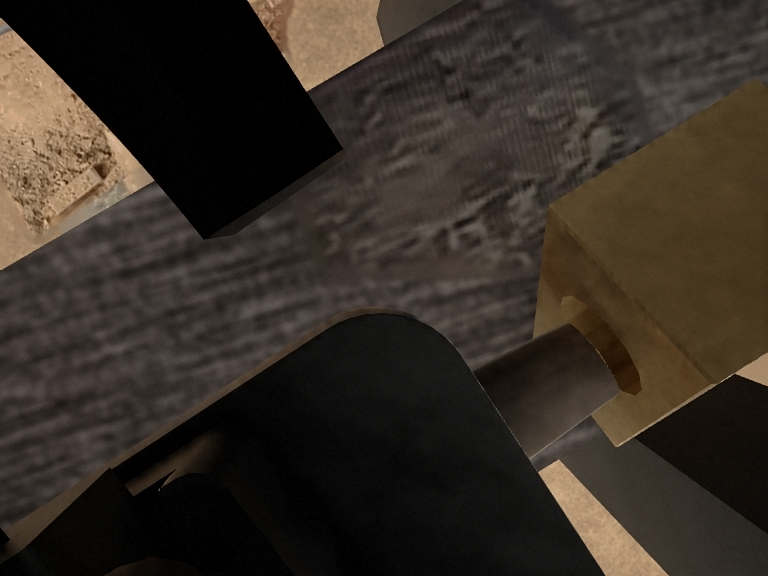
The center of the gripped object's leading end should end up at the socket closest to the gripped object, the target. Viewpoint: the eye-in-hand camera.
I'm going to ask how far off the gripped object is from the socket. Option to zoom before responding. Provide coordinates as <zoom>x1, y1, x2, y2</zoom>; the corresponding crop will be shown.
<zoom>430, 230, 720, 520</zoom>
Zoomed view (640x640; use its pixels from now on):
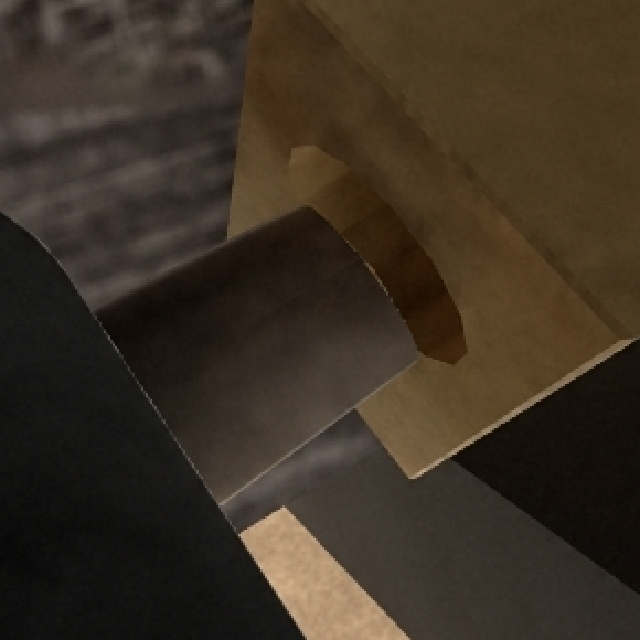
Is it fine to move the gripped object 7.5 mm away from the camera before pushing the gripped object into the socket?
No. Tilt the gripped object's tail end 6° towards the camera, pivoting on its leading end. Then make that move, and push it straight in.
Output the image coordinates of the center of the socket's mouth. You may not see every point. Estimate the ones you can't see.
(370, 253)
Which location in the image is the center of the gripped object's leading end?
(374, 270)
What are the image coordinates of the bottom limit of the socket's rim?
(456, 364)
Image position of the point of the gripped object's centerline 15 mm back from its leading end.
(239, 352)
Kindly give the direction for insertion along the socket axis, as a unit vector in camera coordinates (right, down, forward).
[0.85, -0.52, 0.02]
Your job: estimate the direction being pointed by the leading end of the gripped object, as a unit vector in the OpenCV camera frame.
[0.83, -0.55, -0.09]
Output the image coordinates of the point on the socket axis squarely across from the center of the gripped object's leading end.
(345, 268)
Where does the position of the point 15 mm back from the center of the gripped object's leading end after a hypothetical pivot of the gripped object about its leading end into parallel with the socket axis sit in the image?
(242, 352)
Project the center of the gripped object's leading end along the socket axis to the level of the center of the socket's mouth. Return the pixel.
(401, 253)
